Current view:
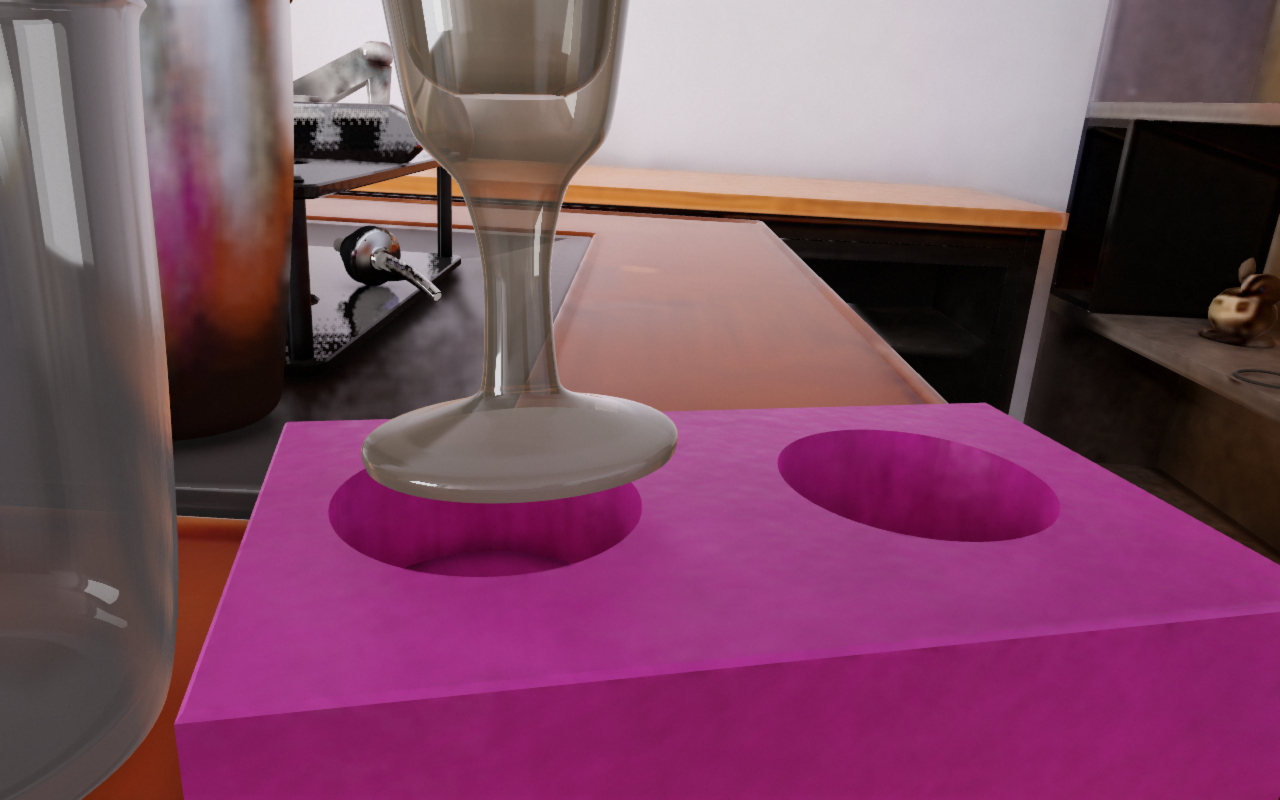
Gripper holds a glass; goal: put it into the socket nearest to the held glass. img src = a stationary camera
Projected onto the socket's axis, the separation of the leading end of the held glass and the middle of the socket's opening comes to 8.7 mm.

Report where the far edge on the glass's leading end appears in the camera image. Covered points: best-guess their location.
(522, 407)
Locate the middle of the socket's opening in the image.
(489, 498)
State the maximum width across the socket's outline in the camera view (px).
314
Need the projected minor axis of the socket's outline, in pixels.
134
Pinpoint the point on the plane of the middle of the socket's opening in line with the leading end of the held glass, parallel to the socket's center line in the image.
(522, 506)
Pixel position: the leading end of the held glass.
(523, 447)
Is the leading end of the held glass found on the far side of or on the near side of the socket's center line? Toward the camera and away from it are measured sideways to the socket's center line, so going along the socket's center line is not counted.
Near side
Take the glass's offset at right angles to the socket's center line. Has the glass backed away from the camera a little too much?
No
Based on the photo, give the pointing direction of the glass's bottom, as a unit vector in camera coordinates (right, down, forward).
[0.02, 0.97, 0.26]
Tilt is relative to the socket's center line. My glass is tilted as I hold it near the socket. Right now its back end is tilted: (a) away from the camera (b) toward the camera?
a
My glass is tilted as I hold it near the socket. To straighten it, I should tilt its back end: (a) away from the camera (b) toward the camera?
b
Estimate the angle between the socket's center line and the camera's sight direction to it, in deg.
64.8
